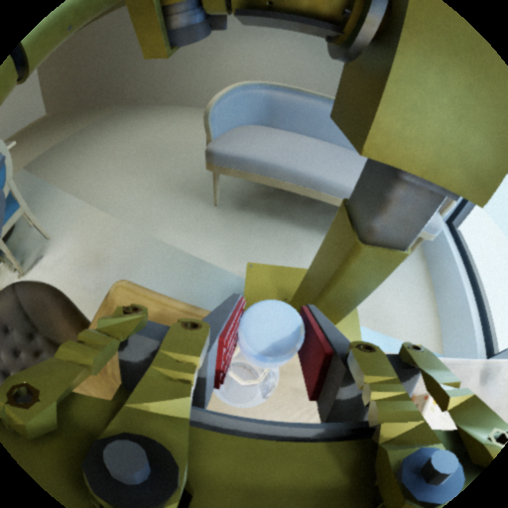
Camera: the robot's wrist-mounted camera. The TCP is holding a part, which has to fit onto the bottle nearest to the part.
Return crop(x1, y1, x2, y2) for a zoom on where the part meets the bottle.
crop(180, 270, 310, 400)
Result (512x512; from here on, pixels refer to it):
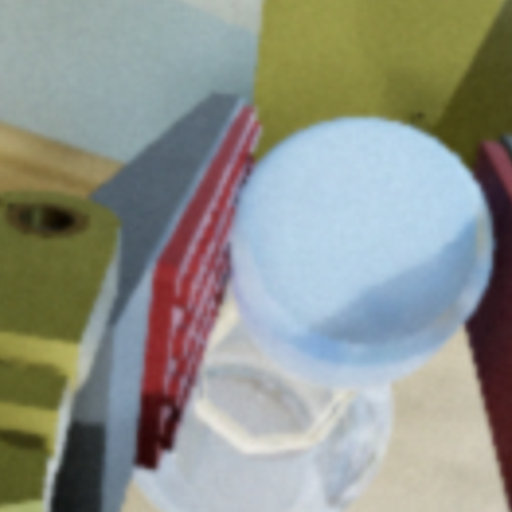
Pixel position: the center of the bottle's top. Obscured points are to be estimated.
(276, 365)
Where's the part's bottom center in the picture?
(348, 279)
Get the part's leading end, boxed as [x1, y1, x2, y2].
[233, 174, 462, 390]
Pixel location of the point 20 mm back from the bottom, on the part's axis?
(363, 238)
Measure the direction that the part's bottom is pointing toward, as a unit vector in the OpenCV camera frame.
[-0.03, 0.60, 0.80]
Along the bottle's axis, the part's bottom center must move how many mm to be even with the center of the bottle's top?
Can't tell exactly from nearly end-on: roughly 6 to 20 mm. A look from the side would help.
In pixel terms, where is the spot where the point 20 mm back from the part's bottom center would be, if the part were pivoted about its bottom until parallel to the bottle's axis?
(377, 235)
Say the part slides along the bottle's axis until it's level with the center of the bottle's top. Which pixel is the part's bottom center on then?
(330, 306)
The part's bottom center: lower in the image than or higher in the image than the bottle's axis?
higher
